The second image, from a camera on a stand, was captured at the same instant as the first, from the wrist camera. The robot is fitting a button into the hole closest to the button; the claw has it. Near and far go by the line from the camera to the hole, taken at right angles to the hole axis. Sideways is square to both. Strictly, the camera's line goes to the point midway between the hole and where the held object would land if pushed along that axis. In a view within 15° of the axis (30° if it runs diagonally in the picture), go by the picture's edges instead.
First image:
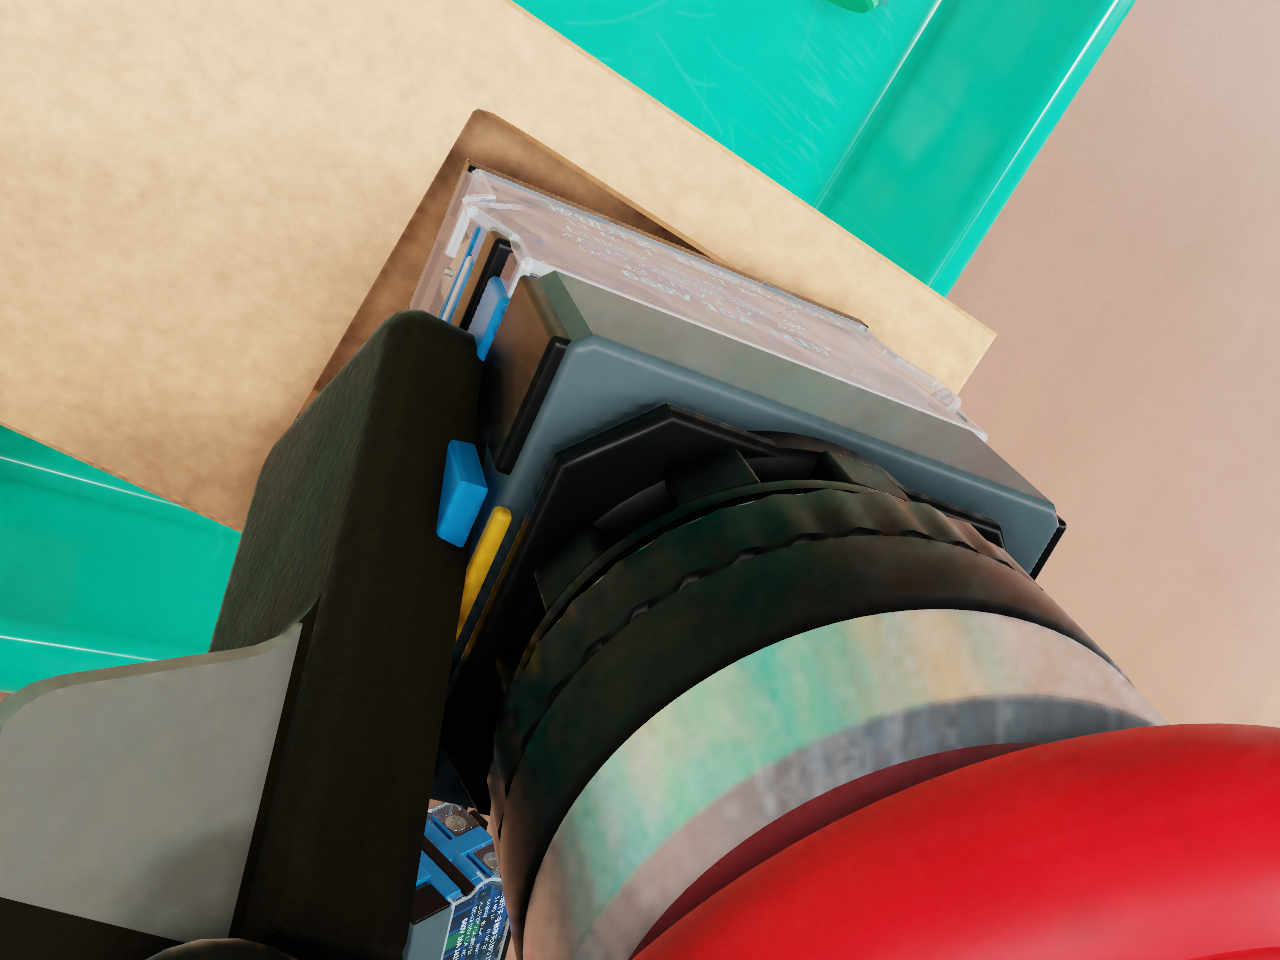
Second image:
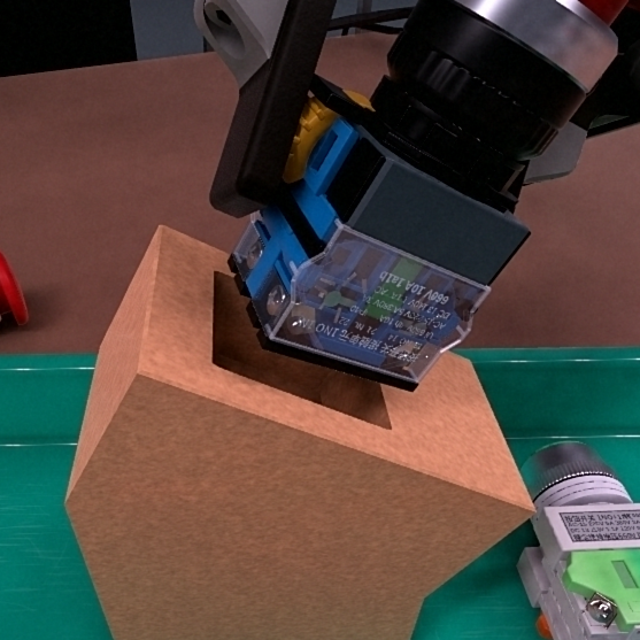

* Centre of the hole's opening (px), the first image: (583, 387)
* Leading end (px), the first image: (599, 405)
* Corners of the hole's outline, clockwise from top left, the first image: (478, 102), (852, 342), (671, 625), (285, 436)
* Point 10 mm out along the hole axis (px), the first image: (615, 422)
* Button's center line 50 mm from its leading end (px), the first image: (807, 801)
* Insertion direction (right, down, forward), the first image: [-0.28, -0.33, 0.90]
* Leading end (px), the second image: (317, 326)
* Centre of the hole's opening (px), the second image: (300, 347)
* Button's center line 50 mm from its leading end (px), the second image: (477, 84)
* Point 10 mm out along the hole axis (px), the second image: (326, 311)
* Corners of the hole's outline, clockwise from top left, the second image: (213, 268), (367, 334), (393, 431), (211, 365)
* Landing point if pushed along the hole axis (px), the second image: (301, 348)
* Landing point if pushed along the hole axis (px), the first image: (580, 385)

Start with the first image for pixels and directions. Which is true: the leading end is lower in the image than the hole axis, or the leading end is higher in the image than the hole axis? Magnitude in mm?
Higher, 0.2 mm

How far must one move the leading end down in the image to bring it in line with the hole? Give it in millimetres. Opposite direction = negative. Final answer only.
0.2

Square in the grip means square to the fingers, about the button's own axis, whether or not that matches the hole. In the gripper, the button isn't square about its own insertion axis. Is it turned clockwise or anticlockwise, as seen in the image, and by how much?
anticlockwise, 8°

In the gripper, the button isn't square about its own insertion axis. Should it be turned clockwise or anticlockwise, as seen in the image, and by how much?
clockwise, 8°

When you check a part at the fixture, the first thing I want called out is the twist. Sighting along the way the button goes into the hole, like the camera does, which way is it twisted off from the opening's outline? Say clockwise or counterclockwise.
counterclockwise

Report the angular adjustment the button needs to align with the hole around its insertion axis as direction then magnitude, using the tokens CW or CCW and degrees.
CW 10

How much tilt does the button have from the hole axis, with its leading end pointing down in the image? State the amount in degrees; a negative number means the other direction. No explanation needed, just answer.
-5

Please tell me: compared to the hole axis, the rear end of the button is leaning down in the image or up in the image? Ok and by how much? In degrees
Down, 5°

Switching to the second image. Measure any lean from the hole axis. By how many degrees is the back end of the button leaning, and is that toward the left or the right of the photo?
3°, toward the left.

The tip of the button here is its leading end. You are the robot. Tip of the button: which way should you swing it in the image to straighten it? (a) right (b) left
b
